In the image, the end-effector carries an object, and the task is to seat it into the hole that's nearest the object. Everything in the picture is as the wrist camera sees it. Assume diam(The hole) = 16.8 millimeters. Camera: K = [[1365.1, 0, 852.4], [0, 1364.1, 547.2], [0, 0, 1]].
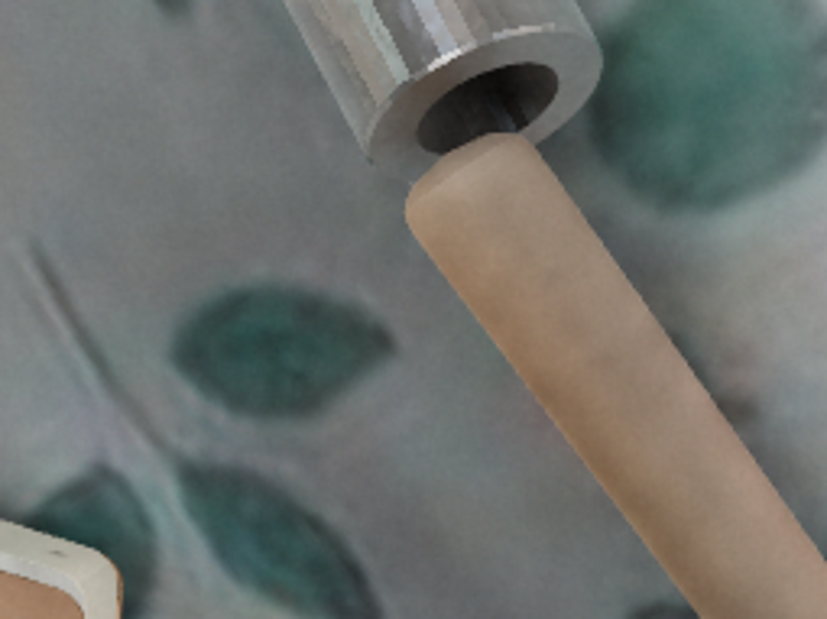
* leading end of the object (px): [447, 153]
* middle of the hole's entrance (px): [488, 110]
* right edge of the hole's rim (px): [558, 76]
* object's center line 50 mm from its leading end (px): [713, 521]
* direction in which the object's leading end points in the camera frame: [-0.54, -0.79, -0.29]
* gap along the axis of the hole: 3.2 mm
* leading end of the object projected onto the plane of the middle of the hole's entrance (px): [433, 127]
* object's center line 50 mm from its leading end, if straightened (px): [665, 561]
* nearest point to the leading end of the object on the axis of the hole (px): [502, 135]

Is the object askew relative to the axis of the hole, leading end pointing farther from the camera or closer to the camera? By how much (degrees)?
closer, 19°

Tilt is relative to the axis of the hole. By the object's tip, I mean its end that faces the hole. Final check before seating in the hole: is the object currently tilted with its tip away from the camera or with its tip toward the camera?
It is tilted with its tip 19° toward the camera.

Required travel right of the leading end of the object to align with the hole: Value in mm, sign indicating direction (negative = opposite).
6.1

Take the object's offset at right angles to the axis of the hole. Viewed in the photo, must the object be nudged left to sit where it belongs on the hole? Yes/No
No

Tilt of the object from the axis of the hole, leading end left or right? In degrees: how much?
left, 8°

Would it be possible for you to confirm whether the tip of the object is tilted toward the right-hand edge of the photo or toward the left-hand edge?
It is tilted toward the left-hand edge.

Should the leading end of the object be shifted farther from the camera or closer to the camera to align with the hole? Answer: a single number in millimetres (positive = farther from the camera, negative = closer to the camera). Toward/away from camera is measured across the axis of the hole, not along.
2.0

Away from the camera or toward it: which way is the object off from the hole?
toward
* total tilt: 21°
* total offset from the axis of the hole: 6.5 mm
